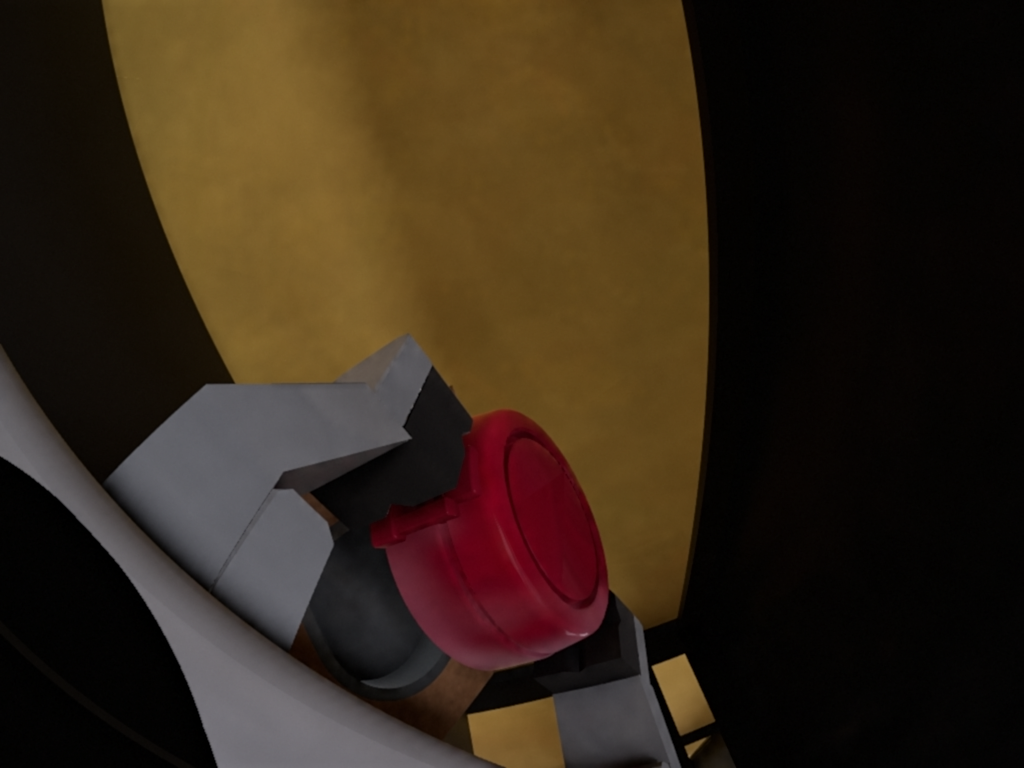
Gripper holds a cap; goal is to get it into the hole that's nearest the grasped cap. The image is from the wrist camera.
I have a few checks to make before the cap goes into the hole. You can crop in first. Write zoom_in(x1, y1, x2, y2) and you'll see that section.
zoom_in(100, 218, 650, 768)
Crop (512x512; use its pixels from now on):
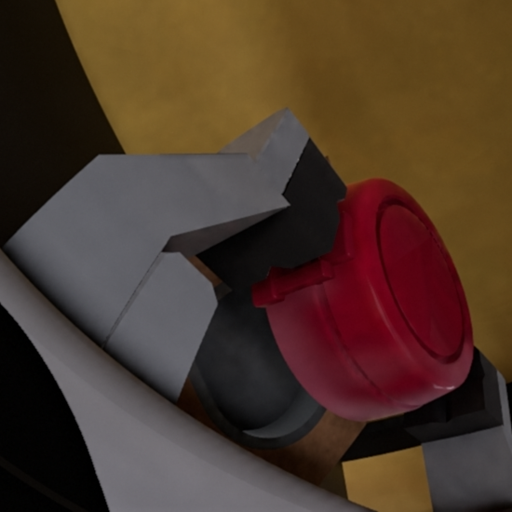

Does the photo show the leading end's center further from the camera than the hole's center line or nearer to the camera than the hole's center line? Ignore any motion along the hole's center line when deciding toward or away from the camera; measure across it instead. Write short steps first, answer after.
Leading end at (339, 307), hole at (271, 357)
Gap along the axis ≈ 37.5 mm
Pushed straight in, it lands at (227, 312)
Its miss has a component of 43.9 px nearer to the camera
Scale that way ≈ 3.06 px/mm
Offset = 43.9 / 3.06 = 14.3 mm
=> nearer

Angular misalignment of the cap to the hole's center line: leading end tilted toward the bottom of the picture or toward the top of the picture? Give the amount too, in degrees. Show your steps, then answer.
Leading end at (339, 307)
10 mm back along its center line: (383, 291)
If it were straight, that would be at (382, 304)
The difference has a component of 13.3 px toward the top of the picture
At about 5.51 px/mm, that's 13.3 / 5.51 = 2.4 mm
Its back end leans asin(2.4 / 10) = 14° that way, so its leading end points toward the bottom of the picture
=> down, 14°

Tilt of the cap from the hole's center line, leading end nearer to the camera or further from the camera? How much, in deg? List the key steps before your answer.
Leading end at (339, 307)
10 mm back along its center line: (383, 291)
If it were straight, that would be at (382, 304)
The difference has a component of 3.5 px further from the camera
At about 3.29 px/mm, that's 3.5 / 3.29 = 1.1 mm
Its back end leans asin(1.1 / 10) = 6° that way, so its leading end points nearer to the camera
=> nearer, 6°
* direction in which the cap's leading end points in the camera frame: [-0.84, 0.45, 0.32]
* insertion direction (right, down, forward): [-0.81, 0.27, 0.52]
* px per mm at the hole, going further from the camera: 2.8
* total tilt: 15°
